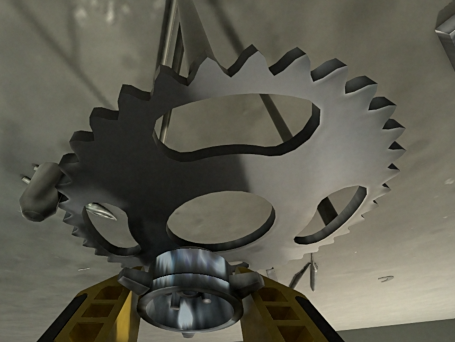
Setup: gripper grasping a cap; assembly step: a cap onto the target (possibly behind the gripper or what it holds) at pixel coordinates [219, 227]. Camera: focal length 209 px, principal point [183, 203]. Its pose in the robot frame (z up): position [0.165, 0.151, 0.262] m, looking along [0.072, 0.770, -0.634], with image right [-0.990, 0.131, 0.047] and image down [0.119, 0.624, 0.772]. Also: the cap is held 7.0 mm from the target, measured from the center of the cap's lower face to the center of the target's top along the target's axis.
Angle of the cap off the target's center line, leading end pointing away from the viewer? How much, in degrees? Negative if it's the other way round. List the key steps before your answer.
If it were straight, the cap would be seen about 67° from end-on
It's seen about 56° from end-on
Its rear end leans 67 - 56 = 11° toward the viewer, so its leading end points away from the viewer
=> 11

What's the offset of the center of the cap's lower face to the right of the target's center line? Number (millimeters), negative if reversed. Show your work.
Leading end at [190, 266], target at [219, 227]
Gap along the axis ≈ 7.0 mm
Pushed straight on, it lands at [189, 256]
Its miss has a component of 33.1 px to the left
Scale that way ≈ 1.67 px/mm
Offset = 33.1 / 1.67 = 19.8 mm
=> -19.8

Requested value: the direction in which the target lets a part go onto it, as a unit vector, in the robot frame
[0.00, 0.00, -1.00]

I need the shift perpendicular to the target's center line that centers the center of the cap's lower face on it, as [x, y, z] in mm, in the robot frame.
[-20.0, -31.4, 0.0]

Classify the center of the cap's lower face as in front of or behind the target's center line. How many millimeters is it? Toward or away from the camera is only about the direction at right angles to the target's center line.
31.4 mm behind

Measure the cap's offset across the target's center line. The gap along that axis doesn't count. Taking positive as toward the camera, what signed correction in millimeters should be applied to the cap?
+31.4 mm

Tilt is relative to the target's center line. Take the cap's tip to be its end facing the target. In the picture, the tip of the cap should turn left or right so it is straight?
left

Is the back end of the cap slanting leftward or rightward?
It slants leftward.

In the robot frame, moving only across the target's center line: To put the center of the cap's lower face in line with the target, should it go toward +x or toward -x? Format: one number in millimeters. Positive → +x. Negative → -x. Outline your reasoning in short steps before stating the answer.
Move to the right ≈ 19.9 mm, along [-1.00, 0.00, 0.00]
Move away from the viewer ≈ -31.4 mm, along [0.00, 1.00, 0.00]
x: 19.9 × -1.0 + -31.4 × 0.0 = -19.9 mm
=> -19.9
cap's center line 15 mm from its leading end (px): [189, 288]
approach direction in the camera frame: [-0.05, -0.77, 0.63]
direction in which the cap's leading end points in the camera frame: [0.04, -0.64, 0.77]
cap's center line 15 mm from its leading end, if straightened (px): [191, 290]
